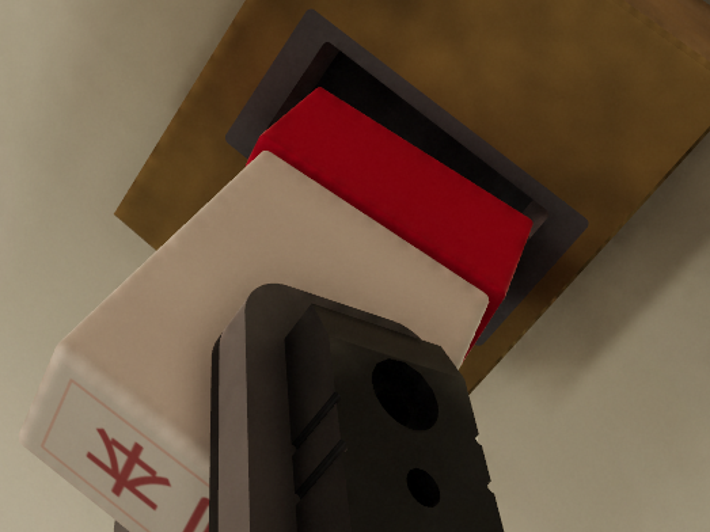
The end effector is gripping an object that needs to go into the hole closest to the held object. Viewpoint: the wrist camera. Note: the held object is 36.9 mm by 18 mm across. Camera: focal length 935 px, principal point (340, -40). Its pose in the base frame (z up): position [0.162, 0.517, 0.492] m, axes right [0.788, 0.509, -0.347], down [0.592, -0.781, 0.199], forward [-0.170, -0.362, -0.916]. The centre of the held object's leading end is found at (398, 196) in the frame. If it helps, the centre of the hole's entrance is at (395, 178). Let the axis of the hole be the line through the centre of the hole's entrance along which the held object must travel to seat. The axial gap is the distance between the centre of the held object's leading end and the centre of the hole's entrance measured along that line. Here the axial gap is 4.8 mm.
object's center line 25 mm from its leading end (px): (337, 281)
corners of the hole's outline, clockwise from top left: (326, 39), (551, 213), (463, 315), (254, 146)
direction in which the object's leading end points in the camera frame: [0.36, -0.20, 0.91]
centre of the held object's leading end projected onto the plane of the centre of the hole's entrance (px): (407, 183)

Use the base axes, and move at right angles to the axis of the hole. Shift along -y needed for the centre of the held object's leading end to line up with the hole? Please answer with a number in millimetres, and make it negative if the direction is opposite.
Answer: 0.6

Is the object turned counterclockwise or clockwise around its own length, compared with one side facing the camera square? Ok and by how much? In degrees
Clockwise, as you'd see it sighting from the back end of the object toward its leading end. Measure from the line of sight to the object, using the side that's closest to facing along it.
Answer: 5° counterclockwise

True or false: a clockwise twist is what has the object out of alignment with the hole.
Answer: False

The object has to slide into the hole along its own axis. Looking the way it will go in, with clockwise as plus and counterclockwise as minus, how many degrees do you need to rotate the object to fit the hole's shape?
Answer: +7°

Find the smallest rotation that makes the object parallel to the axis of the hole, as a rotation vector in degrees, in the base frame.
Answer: [-1, 1, 0]

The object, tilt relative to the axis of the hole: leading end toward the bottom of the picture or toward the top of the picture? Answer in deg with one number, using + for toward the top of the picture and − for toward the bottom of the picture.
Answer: 0

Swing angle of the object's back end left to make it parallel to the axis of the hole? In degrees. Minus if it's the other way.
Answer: -1

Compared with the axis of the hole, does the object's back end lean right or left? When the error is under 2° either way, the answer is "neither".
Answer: neither

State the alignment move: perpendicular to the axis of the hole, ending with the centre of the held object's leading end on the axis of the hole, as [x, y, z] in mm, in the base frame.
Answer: [-1.9, -0.6, 0.0]

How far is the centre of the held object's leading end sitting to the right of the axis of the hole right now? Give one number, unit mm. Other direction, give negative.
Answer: 2.0

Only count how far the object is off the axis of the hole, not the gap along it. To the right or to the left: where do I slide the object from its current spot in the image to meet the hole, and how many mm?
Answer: To the left, 2.0 mm

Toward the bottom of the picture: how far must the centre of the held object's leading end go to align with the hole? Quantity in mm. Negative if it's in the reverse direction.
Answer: -0.5

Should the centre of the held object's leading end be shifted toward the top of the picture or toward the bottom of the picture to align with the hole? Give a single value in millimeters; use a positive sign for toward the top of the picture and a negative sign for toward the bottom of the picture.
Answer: 0.5
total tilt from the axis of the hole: 1°
